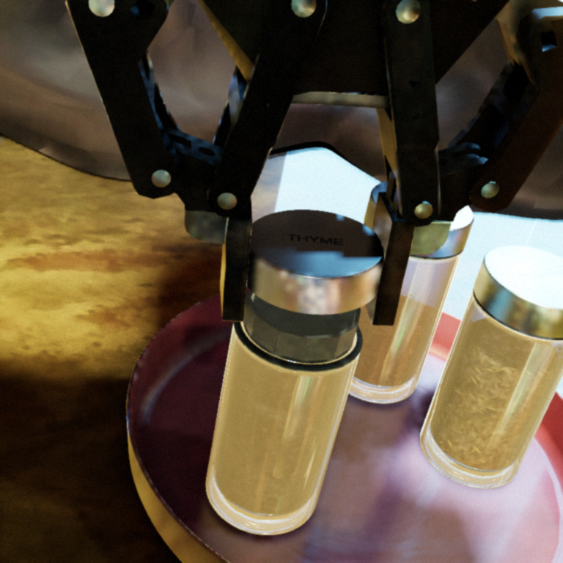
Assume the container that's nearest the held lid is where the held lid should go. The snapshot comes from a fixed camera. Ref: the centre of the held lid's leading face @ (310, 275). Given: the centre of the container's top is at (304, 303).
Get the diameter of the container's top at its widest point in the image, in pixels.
115 px
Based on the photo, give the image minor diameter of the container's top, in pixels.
63 px
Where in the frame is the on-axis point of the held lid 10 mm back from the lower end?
(314, 248)
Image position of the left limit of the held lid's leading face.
(242, 265)
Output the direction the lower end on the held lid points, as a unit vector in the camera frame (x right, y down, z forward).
[-0.08, 0.85, 0.53]
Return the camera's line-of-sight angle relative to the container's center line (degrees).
57°
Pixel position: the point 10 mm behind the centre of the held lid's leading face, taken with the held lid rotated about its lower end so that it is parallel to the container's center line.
(317, 248)
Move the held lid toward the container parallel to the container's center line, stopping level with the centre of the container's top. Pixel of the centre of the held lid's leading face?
(303, 305)
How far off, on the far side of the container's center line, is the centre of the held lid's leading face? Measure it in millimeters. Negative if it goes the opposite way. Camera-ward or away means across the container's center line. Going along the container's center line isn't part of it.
-1.6
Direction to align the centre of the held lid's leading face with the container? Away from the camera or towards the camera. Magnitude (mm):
Away, 1.6 mm
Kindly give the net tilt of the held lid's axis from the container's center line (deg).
5°
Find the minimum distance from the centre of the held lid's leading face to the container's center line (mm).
1.6 mm
